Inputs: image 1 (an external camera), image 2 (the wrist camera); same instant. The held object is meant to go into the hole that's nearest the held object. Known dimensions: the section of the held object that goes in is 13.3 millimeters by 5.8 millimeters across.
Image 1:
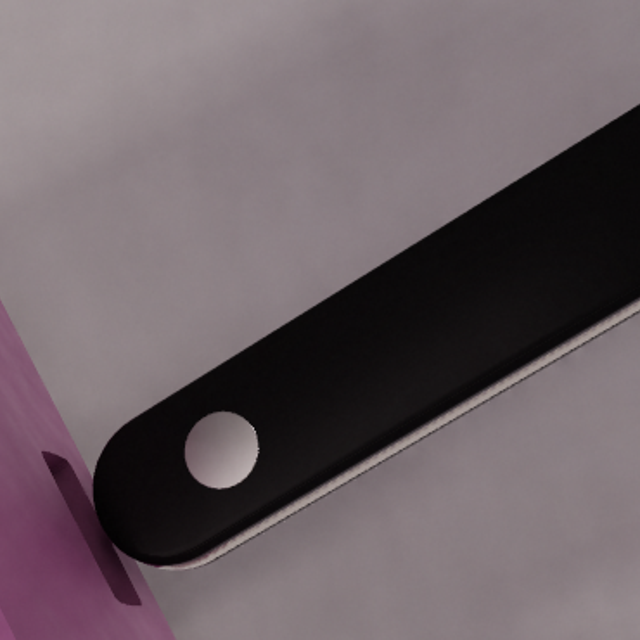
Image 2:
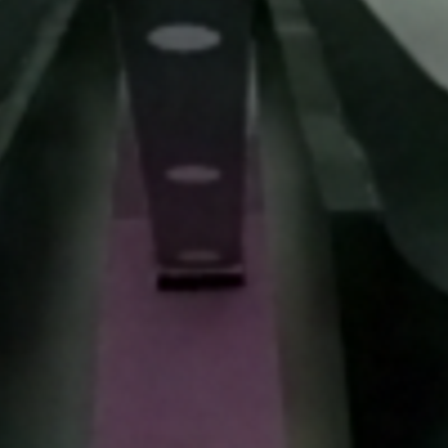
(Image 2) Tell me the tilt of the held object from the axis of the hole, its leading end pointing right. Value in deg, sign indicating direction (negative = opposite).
-0.5
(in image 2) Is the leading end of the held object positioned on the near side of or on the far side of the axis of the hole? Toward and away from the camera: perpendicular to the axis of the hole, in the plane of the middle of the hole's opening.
Far side
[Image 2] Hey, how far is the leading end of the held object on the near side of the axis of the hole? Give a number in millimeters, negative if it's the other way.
-2
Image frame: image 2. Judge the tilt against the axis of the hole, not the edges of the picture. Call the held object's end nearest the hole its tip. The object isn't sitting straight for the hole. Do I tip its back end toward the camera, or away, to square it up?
Away
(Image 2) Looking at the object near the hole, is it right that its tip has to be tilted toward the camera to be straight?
Yes
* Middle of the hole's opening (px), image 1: (91, 528)
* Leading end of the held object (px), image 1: (108, 529)
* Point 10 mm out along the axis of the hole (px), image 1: (192, 468)
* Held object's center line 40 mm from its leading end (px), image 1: (534, 274)
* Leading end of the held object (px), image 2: (199, 255)
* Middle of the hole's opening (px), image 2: (198, 267)
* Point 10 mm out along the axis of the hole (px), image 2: (196, 250)
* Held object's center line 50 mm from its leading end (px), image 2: (195, 169)
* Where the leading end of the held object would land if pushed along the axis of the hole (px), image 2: (200, 256)
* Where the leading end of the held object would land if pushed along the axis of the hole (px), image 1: (100, 534)
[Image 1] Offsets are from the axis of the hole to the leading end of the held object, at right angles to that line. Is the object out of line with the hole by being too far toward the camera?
No
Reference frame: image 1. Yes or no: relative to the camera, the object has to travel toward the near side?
Yes
